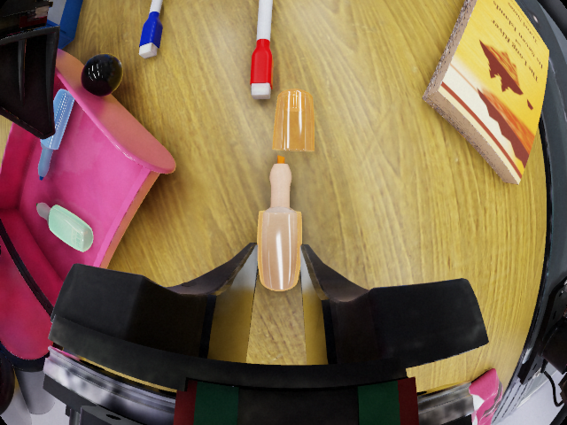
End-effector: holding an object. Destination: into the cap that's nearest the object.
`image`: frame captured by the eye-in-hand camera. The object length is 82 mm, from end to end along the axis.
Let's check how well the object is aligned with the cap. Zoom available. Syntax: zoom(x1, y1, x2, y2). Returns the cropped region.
zoom(230, 120, 330, 220)
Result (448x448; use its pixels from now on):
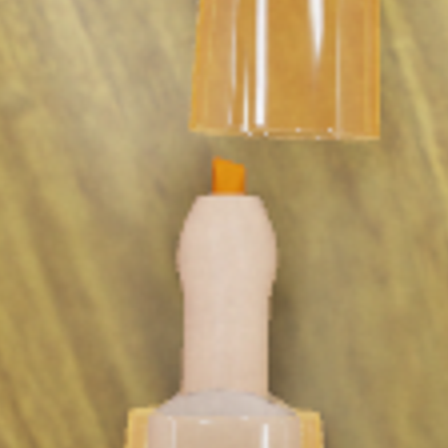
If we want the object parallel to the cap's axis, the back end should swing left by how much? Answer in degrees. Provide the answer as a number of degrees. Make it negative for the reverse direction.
1
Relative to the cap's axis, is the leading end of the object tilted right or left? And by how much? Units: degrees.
1° left
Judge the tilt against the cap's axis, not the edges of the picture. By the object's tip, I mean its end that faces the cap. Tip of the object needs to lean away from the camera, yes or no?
No
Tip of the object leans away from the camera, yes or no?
Yes
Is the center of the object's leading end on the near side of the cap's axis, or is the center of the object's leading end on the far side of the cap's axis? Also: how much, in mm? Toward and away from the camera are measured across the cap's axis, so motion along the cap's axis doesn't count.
Can't tell exactly from this view: probably between 7 mm to the near side and 21 mm to the far side. I'd look again from closer, or from another side.
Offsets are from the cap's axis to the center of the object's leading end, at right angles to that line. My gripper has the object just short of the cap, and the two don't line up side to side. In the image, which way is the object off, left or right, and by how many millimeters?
Left, 7 mm
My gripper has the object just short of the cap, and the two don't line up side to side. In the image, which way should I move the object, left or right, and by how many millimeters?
Right, 7 mm
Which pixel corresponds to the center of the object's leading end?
[228, 157]
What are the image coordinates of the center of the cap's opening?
[283, 134]
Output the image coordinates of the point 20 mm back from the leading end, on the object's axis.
[226, 309]
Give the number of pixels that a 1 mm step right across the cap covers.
7.6
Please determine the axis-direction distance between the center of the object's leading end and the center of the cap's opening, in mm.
3
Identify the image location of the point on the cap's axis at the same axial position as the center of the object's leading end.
[282, 159]
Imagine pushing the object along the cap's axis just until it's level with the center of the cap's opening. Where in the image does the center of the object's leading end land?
[229, 131]
